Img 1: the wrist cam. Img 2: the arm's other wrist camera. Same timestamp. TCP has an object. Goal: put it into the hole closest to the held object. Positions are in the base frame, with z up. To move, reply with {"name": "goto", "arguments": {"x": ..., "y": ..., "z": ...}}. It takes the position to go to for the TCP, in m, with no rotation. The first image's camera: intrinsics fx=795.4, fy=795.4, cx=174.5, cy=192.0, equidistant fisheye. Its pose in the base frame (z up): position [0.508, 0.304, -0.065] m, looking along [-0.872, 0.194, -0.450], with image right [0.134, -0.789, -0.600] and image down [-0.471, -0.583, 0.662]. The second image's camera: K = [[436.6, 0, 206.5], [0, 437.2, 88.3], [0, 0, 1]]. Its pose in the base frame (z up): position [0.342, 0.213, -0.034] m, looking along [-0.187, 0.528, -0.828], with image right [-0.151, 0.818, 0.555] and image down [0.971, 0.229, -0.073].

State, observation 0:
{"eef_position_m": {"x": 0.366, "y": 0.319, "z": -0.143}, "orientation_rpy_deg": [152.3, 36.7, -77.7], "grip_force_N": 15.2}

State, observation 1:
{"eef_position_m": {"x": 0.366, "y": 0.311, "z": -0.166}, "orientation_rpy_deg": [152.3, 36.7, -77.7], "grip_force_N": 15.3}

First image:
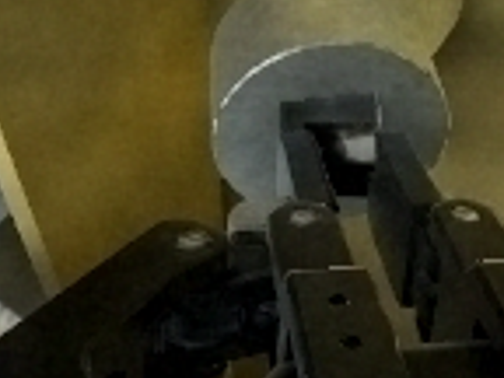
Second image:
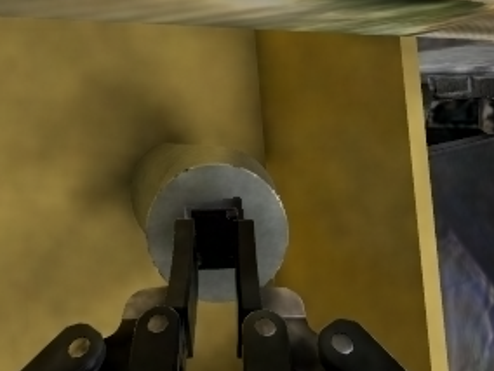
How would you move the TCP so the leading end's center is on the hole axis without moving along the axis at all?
{"name": "goto", "arguments": {"x": 0.367, "y": 0.312, "z": -0.166}}
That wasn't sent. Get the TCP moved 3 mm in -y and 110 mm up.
{"name": "goto", "arguments": {"x": 0.366, "y": 0.308, "z": -0.056}}
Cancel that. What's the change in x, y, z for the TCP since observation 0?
{"x": 0.000, "y": -0.008, "z": -0.023}
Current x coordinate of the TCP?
0.366 m
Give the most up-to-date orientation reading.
[152.3, 36.7, -77.7]
